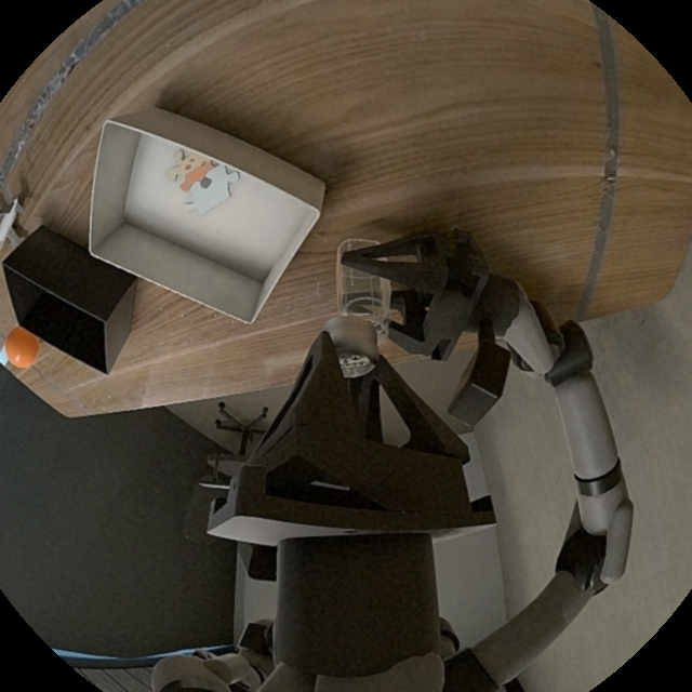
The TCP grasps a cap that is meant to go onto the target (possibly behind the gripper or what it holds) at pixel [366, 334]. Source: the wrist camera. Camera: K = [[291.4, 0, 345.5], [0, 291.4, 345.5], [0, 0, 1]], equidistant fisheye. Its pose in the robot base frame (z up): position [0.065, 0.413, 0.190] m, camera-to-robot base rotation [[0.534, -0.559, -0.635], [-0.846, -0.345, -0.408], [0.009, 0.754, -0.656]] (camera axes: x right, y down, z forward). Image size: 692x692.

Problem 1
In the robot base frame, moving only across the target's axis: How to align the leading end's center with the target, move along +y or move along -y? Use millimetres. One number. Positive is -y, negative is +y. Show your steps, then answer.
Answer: Move right ≈ 11.1 mm, along [0.59, -0.81, 0.00]
Move farther from the camera ≈ 19.4 mm, along [-0.81, -0.59, 0.00]
y: 11.1 × -0.81 + 19.4 × -0.59 = -20.4 mm
=> 20.4

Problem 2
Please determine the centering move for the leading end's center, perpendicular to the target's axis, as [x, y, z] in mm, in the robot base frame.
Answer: [-9.1, -20.4, 0.0]

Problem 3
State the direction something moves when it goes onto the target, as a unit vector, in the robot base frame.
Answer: [0.00, 0.00, -1.00]

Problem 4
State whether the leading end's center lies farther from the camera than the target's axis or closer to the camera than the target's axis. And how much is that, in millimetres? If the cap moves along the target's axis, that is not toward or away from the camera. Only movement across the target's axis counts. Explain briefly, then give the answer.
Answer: Leading end at (348, 335), target at (366, 334)
Gap along the axis ≈ 18.0 mm
Pushed straight on, it lands at (348, 314)
Its miss has a component of 21.2 px closer to the camera
Scale that way ≈ 1.09 px/mm
Offset = 21.2 / 1.09 = 19.4 mm
=> Closer, 19.4 mm

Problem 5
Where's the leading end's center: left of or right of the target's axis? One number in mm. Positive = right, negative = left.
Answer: -11.1

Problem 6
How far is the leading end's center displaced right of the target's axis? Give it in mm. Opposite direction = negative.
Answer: -11.1

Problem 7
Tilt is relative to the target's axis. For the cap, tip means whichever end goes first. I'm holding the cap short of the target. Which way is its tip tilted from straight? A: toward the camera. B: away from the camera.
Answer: A

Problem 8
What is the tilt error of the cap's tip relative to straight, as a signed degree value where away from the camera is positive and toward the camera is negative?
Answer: -3°

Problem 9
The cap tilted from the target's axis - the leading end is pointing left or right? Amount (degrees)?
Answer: Right, 3°

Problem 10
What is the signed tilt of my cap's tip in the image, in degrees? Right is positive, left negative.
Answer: 3°
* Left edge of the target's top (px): (344, 335)
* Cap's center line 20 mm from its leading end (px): (347, 363)
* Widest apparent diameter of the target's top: 44 px
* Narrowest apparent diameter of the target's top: 30 px
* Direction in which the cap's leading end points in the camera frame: [0.04, -0.79, 0.62]
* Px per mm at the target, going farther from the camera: 1.0
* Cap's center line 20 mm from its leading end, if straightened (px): (349, 362)
